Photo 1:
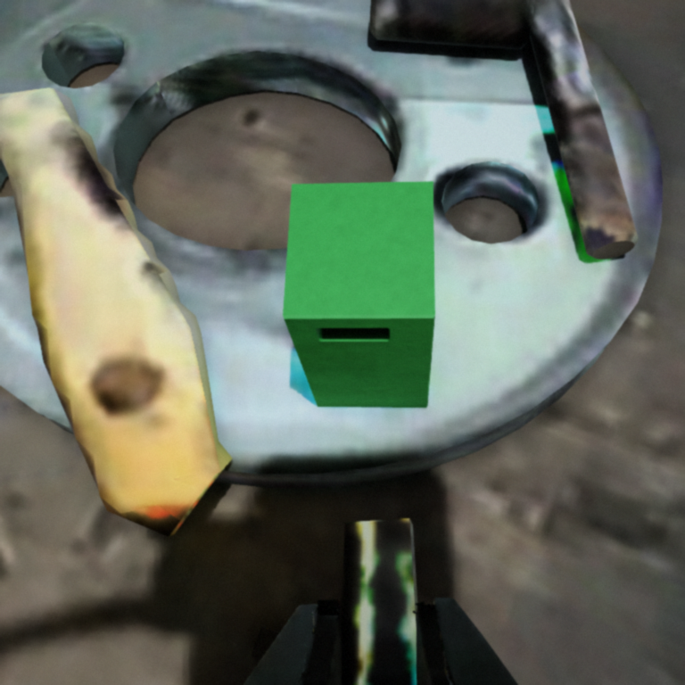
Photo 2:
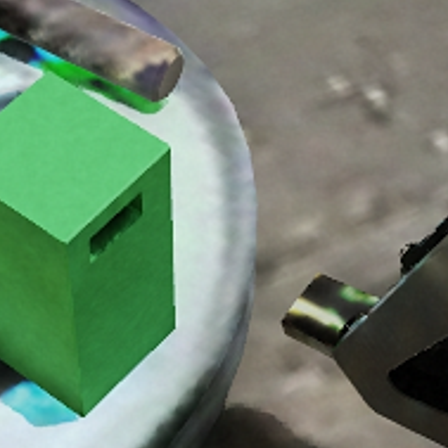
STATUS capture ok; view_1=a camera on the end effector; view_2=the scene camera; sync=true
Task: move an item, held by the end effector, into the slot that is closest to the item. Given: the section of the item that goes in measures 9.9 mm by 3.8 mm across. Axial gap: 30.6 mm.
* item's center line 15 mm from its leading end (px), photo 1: (380, 633)

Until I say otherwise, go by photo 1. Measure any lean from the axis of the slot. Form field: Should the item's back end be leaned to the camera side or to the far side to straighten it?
The back end should be leaned 10° to the far side.

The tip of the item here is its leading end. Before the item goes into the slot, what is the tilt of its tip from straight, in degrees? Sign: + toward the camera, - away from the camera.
-10°
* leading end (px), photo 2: (301, 303)
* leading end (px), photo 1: (379, 523)
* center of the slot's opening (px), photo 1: (353, 334)

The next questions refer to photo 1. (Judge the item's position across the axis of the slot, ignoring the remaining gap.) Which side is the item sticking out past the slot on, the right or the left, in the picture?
right

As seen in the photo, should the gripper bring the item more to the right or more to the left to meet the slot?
It should bring it more to the left.
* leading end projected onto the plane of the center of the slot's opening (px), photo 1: (381, 328)
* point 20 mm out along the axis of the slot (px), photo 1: (349, 455)
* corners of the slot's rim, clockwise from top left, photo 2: (88, 239), (141, 190), (142, 215), (90, 263)

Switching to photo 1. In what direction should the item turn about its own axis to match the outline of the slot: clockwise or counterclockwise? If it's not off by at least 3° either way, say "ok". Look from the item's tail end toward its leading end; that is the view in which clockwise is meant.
clockwise

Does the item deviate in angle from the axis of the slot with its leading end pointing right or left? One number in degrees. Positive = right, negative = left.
-1
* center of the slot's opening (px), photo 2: (116, 227)
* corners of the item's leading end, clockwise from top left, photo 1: (344, 521), (409, 517), (413, 525), (349, 529)
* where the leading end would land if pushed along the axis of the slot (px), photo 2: (136, 197)
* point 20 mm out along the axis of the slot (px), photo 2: (221, 295)
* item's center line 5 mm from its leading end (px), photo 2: (330, 316)

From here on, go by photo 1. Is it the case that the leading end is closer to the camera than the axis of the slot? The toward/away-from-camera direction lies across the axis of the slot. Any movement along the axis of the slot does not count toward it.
yes

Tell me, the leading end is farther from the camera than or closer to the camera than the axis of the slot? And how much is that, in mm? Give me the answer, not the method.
closer, 3 mm
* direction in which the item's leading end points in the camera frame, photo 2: [-0.72, -0.37, 0.58]

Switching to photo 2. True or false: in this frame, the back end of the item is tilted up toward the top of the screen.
True

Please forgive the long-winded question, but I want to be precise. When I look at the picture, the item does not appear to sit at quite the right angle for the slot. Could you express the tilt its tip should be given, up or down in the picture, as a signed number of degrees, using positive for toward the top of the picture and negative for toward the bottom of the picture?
+6°
